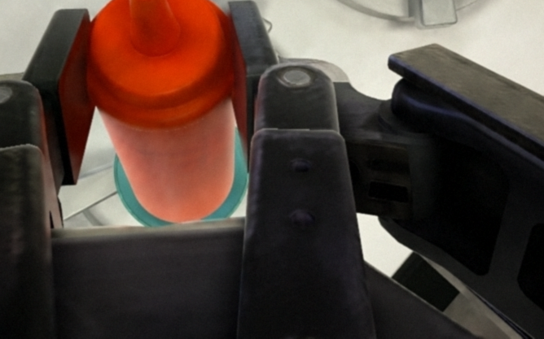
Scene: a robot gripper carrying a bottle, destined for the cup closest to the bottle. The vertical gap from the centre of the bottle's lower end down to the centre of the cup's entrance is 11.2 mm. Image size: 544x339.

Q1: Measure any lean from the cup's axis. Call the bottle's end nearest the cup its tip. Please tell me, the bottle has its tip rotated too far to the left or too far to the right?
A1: Too far to the right.

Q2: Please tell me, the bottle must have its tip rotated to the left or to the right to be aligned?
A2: To the left.

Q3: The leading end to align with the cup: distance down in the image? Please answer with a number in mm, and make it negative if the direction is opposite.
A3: +0.4

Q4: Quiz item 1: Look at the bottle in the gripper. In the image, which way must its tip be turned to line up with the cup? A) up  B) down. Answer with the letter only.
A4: A

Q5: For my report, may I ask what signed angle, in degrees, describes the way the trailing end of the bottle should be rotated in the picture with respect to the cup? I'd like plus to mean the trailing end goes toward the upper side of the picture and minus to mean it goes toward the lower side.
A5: -26°

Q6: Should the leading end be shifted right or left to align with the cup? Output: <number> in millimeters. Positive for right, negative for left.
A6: +0.3
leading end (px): (182,172)
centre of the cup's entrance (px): (182,169)
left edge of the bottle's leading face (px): (130,174)
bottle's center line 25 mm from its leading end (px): (177,147)
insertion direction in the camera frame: [-0.09, -0.01, 1.00]
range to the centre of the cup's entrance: 22.8 cm
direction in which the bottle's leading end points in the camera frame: [-0.01, 0.44, 0.90]
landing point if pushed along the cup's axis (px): (182,167)
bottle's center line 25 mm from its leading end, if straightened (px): (184,185)
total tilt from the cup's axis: 27°
